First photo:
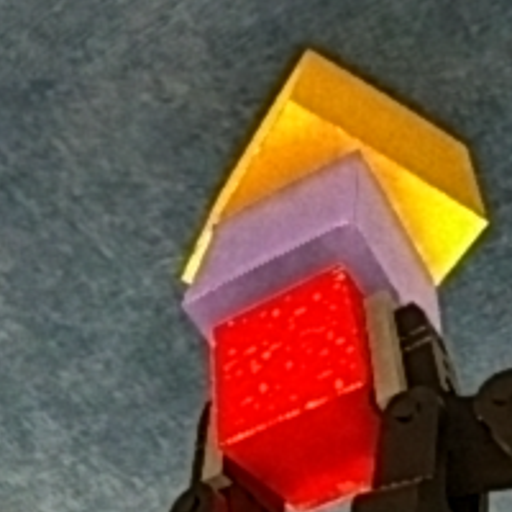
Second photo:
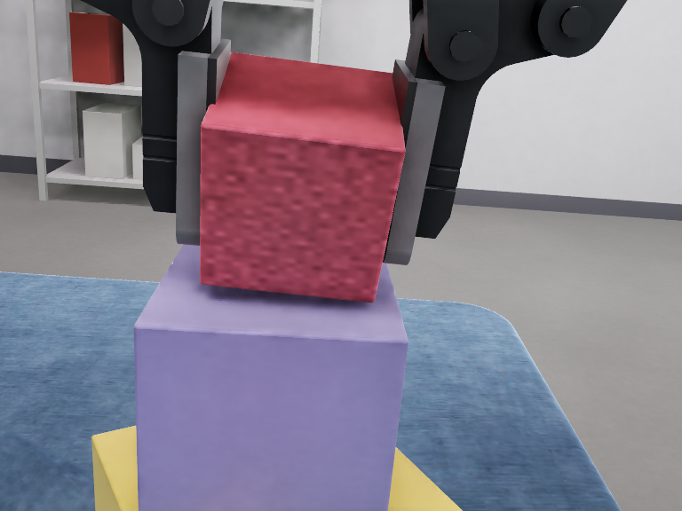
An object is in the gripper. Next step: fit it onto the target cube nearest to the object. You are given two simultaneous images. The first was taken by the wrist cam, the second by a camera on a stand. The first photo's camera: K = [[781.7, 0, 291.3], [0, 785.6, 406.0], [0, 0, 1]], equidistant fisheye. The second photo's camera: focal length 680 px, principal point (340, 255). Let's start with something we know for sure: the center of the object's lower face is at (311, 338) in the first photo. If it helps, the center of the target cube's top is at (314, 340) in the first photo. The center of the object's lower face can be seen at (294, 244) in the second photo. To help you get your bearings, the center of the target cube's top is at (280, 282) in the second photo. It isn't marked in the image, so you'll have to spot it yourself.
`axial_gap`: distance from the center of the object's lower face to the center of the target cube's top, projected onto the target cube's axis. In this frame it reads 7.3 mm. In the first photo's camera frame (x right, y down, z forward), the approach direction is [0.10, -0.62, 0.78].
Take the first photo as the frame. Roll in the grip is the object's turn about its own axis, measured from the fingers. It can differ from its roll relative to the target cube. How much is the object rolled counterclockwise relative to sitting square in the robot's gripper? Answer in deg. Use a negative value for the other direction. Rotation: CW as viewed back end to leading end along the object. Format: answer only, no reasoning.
-2
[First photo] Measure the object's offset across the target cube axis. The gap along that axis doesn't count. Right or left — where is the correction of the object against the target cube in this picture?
Right
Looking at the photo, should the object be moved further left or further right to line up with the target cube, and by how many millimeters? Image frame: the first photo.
Further right, 0.9 mm
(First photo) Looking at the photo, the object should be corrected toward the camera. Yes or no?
No
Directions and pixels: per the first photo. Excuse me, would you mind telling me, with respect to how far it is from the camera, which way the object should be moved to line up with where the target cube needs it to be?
Farther from the camera
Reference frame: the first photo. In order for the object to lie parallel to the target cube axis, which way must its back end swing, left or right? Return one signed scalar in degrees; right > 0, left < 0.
-12
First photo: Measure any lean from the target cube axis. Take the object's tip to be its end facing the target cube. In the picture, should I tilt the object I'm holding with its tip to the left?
No
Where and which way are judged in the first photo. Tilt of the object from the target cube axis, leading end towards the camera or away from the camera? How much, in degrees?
12 deg towards
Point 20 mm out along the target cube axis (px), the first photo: (308, 387)
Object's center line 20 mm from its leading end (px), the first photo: (321, 403)
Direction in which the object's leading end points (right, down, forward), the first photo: [-0.09, -0.78, 0.62]
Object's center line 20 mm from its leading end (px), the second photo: (302, 163)
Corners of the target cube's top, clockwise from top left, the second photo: (184, 238), (385, 251), (410, 341), (131, 325)
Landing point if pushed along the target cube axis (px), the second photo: (292, 275)
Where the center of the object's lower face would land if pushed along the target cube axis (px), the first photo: (313, 322)
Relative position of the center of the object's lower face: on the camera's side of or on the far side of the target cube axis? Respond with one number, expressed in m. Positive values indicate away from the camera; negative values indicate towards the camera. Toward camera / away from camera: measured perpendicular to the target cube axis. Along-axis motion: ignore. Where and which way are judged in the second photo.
0.0047
